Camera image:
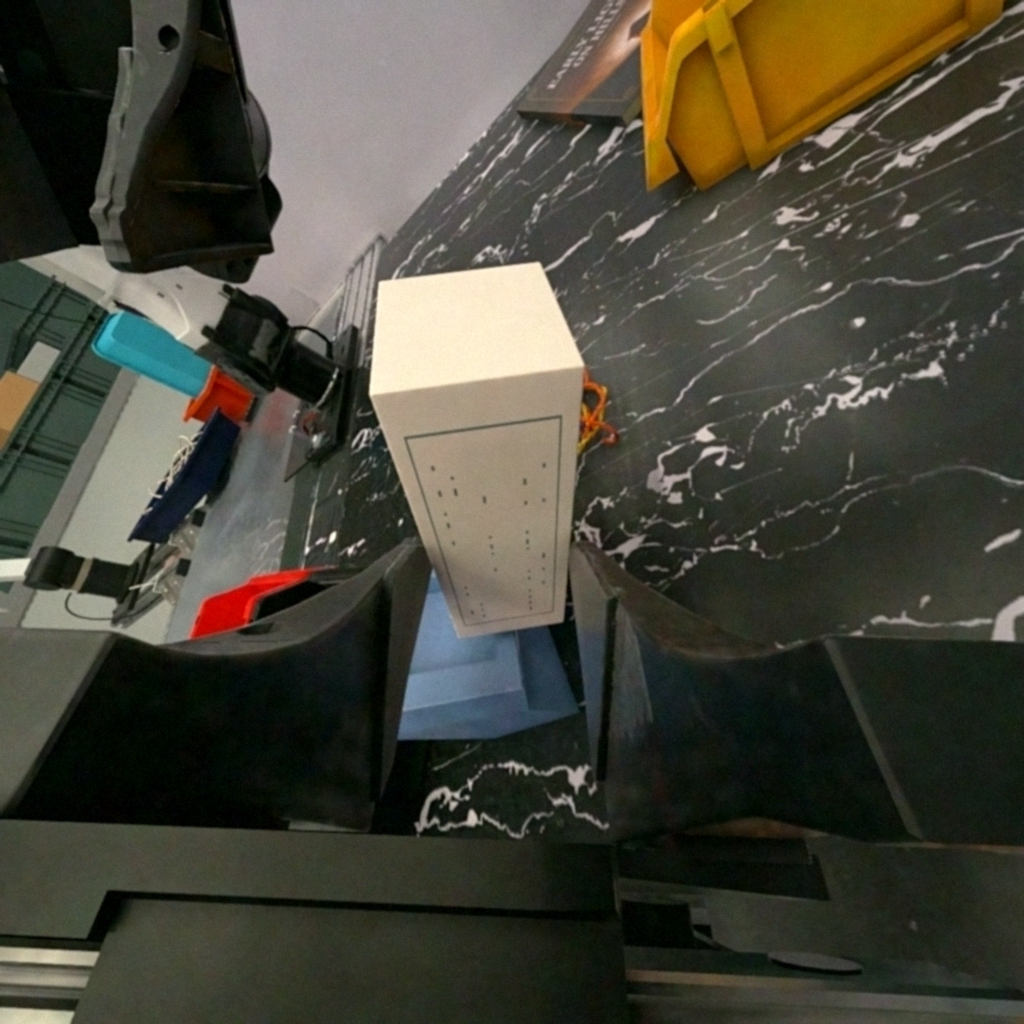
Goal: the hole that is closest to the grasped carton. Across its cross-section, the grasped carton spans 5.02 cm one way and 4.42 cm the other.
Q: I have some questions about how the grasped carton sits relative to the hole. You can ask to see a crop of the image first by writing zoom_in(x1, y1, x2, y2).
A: zoom_in(270, 210, 890, 830)
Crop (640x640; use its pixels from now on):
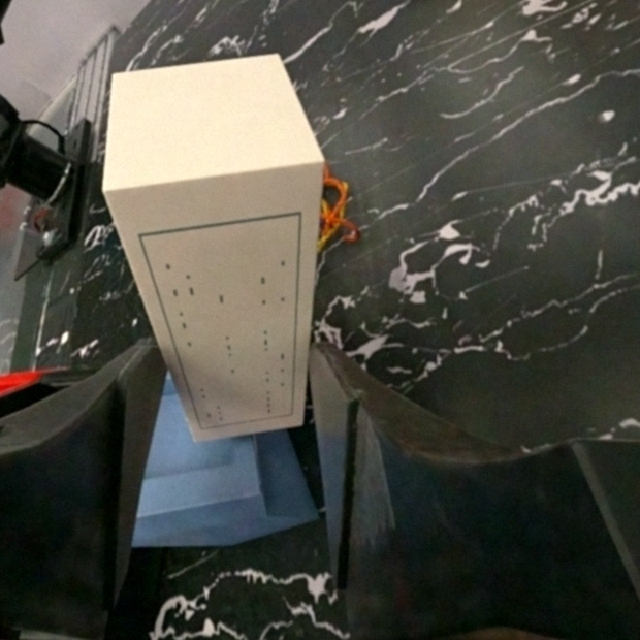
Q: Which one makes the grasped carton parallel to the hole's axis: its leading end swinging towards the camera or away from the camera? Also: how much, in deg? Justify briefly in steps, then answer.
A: If it were straight, the grasped carton would be seen about 42° from end-on
It's seen about 30° from end-on
Its tail end leans 42 - 30 = 12° towards the camera, so its leading end points away from the camera
Final answer: Towards, 12 degrees
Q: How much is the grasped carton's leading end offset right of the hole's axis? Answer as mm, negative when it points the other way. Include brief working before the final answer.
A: Leading end at x=240, y=380, hole at x=176, y=420
Gap along the axis ≈ 14.1 mm
Pushed straight in, it lands at x=245, y=401
Its miss has a component of 71.2 px right
Scale that way ≈ 2.24 px/mm
Offset = 71.2 / 2.24 = 31.8 mm
Final answer: +31.8
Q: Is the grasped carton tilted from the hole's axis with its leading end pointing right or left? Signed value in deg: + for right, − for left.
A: -1
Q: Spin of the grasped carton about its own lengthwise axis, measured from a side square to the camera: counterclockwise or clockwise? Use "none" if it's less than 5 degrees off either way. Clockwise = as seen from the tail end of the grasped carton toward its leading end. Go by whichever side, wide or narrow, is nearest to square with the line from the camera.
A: none
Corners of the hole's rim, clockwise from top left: x=129, y=385, x=223, y=368, x=233, y=463, x=119, y=484
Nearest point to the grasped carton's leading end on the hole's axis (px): x=169, y=401
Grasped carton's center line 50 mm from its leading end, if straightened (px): x=221, y=290
